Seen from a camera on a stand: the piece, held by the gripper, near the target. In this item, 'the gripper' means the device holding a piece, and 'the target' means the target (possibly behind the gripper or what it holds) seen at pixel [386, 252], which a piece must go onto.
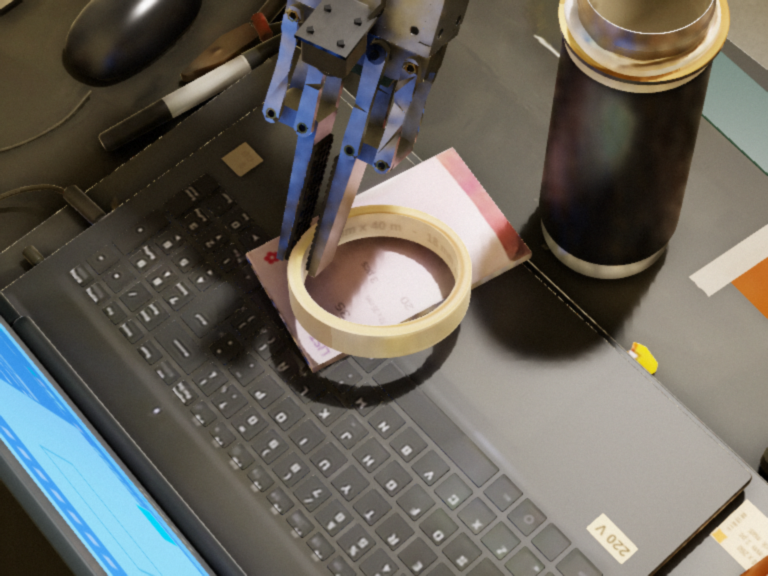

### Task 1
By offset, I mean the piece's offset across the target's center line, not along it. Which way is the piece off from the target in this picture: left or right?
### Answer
left

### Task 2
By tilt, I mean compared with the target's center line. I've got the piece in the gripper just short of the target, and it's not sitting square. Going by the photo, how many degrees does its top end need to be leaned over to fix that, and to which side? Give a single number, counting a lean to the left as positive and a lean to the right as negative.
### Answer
4°

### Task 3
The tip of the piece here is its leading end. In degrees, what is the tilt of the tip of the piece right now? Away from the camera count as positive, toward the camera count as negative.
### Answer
-10°

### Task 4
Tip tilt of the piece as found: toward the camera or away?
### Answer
As found, the tip is tilted 10° toward the camera.

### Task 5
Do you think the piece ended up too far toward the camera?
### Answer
Yes
